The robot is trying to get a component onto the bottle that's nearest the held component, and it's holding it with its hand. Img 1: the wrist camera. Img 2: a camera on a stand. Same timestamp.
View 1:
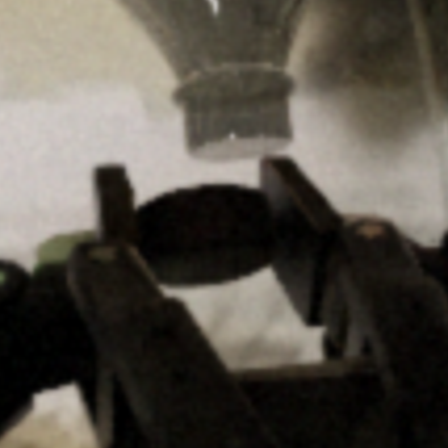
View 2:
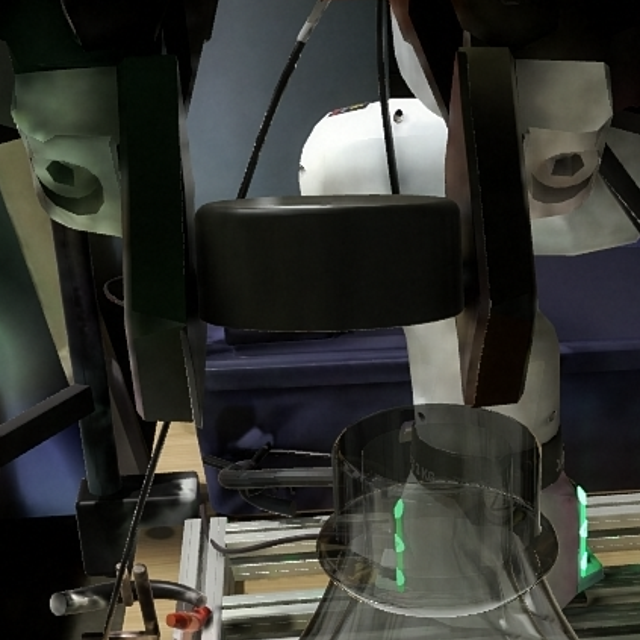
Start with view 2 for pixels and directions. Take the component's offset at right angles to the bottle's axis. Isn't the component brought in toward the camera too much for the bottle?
No
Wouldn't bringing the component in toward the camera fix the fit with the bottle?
Yes
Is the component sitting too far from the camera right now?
Yes
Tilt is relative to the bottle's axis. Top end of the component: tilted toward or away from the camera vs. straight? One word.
away
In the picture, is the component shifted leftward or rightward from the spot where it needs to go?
It's shifted leftward.
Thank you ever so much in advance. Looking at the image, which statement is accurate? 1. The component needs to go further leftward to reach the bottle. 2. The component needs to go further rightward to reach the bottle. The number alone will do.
2
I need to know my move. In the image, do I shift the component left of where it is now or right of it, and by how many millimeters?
Right of it, 11.3 mm
